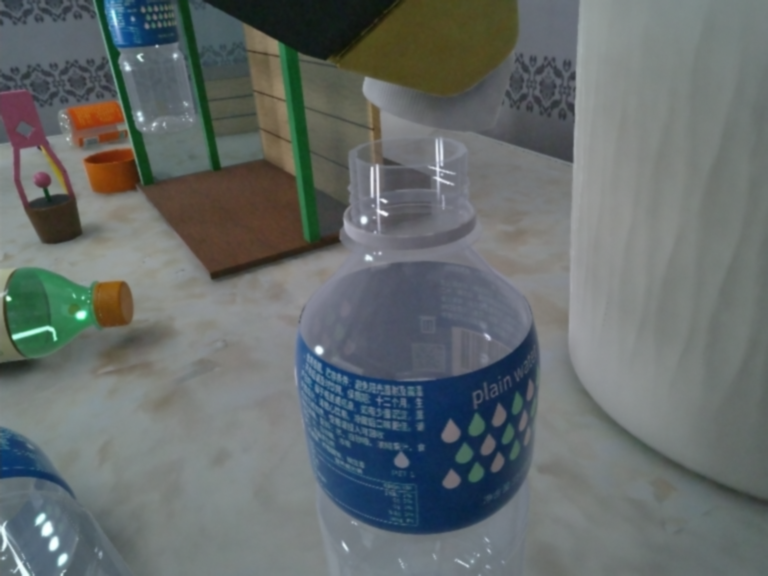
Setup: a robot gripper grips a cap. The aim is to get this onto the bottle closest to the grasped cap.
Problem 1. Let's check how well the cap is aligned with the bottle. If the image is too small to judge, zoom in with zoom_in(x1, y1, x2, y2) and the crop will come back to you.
zoom_in(290, 0, 570, 280)
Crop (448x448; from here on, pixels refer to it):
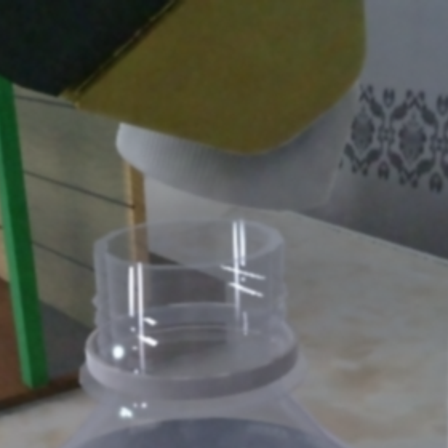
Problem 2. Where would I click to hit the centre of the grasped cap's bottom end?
[223, 167]
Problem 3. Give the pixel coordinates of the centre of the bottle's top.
[186, 241]
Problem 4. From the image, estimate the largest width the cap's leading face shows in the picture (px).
219 px
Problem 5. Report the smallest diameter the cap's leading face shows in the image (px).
64 px
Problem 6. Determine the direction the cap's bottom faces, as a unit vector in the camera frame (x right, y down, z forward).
[-0.20, 0.80, 0.56]
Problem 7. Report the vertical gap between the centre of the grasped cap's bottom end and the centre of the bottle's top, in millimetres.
8.0 mm
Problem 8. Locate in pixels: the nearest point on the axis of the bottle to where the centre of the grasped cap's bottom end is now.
[184, 181]
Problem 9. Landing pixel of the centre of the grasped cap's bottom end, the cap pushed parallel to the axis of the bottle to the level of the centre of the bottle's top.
[225, 223]
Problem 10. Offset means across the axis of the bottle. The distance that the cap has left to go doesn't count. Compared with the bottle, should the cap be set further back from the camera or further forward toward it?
Further forward
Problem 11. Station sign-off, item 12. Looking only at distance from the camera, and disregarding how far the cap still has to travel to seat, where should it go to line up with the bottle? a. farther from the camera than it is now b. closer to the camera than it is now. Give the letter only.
b
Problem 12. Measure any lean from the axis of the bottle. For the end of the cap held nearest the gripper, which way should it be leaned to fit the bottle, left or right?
left
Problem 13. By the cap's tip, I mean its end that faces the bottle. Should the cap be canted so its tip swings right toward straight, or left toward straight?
Right
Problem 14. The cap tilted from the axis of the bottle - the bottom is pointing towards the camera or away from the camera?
away
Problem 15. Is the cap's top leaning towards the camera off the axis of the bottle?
yes
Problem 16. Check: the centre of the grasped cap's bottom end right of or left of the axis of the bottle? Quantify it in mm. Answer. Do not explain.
right, 5.4 mm
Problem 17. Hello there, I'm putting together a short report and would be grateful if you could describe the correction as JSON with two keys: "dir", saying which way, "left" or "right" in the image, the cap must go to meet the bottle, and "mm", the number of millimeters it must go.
{"dir": "left", "mm": 5.4}
